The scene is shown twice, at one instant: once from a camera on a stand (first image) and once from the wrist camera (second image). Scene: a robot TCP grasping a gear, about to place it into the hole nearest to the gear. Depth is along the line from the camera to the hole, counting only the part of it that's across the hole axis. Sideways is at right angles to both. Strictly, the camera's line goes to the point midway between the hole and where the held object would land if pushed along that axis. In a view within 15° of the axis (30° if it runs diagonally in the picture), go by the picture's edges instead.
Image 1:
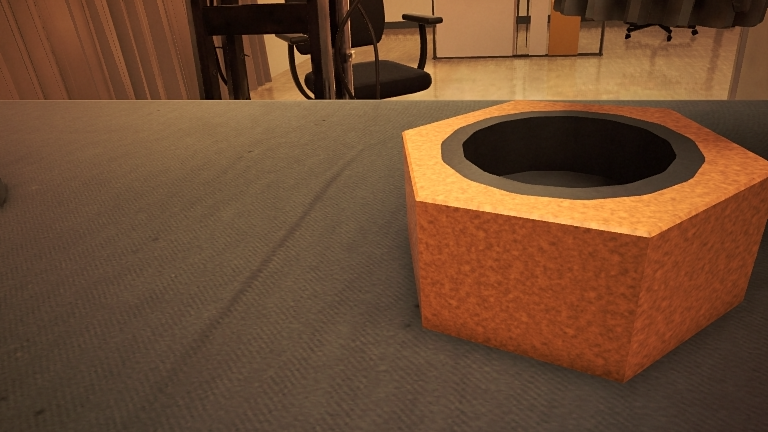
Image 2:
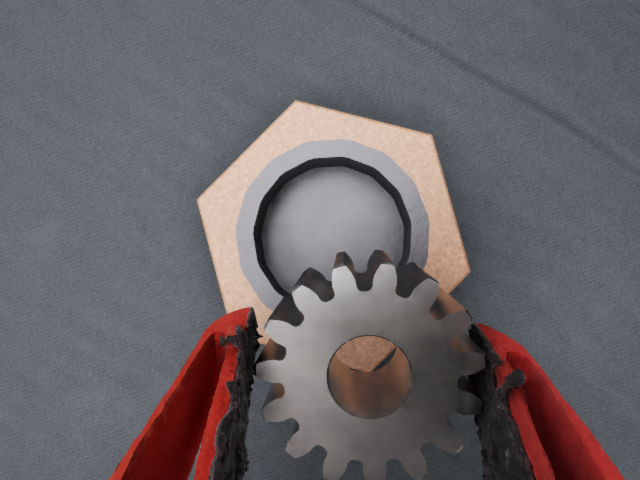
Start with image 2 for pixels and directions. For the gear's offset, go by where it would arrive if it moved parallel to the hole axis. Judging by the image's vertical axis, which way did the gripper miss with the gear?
Down

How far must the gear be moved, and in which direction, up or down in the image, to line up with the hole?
25.3 mm up

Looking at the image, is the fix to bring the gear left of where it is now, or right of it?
The fix is to bring it left.

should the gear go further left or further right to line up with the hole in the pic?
further left

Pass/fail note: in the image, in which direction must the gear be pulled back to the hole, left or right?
Left

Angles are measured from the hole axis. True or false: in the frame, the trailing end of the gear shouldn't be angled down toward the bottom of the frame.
True

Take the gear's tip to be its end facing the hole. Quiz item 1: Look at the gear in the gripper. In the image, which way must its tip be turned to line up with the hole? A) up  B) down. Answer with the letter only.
B

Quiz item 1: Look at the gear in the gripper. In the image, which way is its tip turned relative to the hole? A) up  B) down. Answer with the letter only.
A
